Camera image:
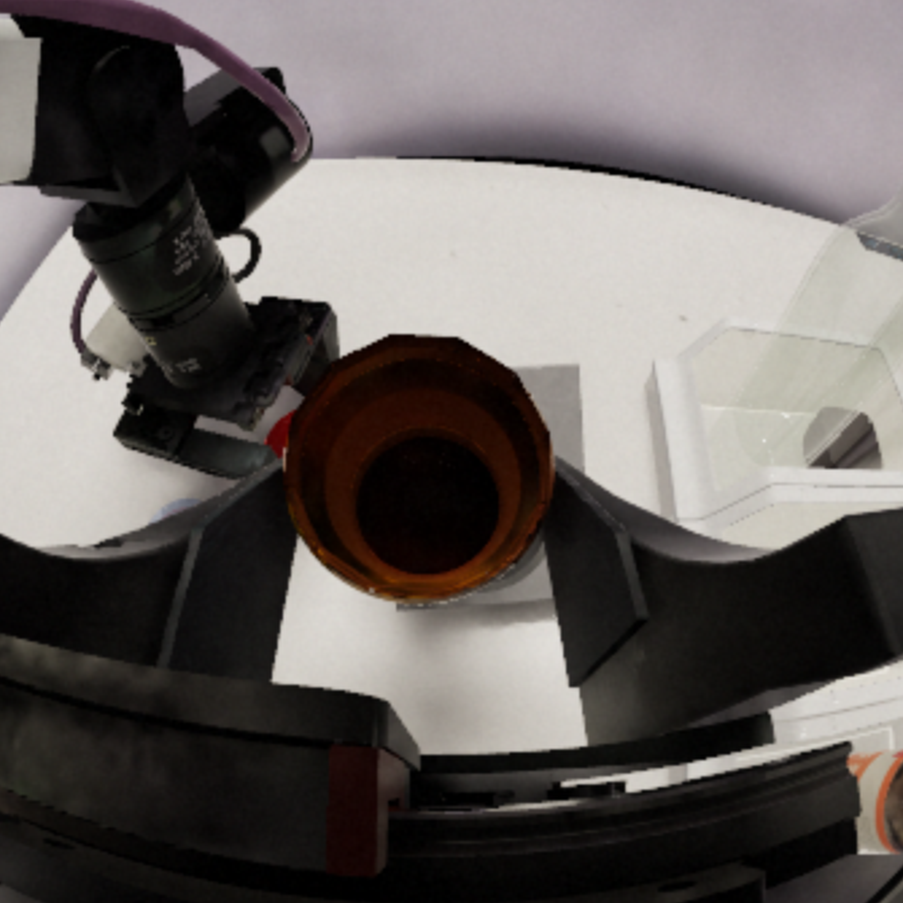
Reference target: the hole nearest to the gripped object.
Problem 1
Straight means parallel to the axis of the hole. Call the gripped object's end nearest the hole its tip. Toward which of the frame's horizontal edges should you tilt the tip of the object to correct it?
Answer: Toward the top edge
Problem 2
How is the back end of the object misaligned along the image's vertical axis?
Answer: Tilted up
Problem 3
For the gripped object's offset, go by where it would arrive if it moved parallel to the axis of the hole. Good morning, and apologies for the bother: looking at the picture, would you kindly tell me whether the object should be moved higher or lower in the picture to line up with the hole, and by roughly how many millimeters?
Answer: Lower, by 10.0 mm
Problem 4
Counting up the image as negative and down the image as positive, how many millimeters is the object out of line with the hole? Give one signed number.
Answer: -10.0 mm
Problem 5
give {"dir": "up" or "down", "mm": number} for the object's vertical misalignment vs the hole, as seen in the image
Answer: {"dir": "up", "mm": 10.0}
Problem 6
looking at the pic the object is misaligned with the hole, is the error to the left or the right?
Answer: to the left
